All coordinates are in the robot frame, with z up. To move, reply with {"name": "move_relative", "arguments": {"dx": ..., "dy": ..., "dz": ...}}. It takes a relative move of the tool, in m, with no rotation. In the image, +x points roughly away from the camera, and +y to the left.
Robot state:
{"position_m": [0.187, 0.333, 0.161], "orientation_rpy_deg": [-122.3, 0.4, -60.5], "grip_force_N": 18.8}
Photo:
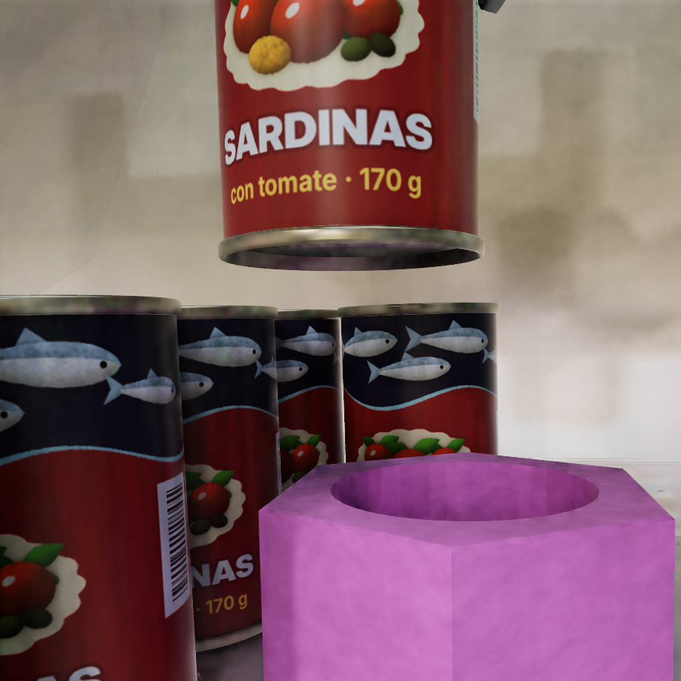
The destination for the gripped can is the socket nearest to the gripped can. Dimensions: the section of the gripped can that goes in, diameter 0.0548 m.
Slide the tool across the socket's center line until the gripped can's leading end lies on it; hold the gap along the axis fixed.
{"name": "move_relative", "arguments": {"dx": 0.003, "dy": -0.023, "dz": 0.000}}
